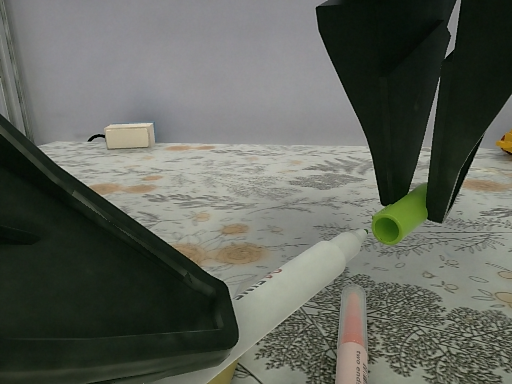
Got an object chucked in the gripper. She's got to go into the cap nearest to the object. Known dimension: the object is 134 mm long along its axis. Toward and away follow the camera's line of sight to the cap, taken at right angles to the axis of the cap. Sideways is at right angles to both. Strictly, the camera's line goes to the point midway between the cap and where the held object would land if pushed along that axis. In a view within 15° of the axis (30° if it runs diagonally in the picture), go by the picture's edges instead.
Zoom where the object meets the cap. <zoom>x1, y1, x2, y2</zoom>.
<zoom>310, 170, 420, 280</zoom>
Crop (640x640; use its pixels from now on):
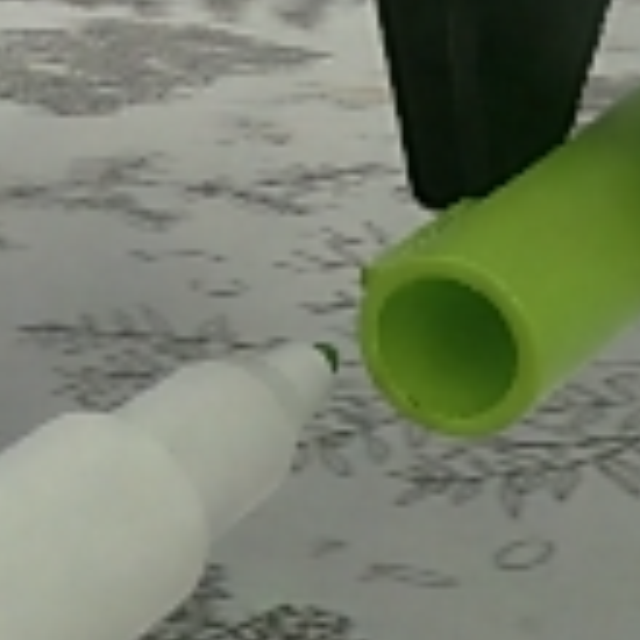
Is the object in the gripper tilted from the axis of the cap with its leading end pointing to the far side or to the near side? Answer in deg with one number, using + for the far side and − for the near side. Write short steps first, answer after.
If it were straight, the object would be seen about 33° from end-on
It's seen about 33° from end-on
Its back end leans 33 - 33 = 0°
So: 0
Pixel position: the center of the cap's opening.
(445, 347)
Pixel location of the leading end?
(333, 351)
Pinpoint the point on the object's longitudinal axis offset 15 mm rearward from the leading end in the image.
(199, 448)
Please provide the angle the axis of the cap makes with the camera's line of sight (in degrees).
31°
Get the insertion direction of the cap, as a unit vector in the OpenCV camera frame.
[0.65, -0.25, 0.72]
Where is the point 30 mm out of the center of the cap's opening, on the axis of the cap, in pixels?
(185, 545)
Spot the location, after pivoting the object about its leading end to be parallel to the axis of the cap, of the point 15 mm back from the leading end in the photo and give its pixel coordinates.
(198, 446)
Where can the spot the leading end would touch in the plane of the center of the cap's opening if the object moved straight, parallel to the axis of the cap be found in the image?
(406, 299)
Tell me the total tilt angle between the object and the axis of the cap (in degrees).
0°
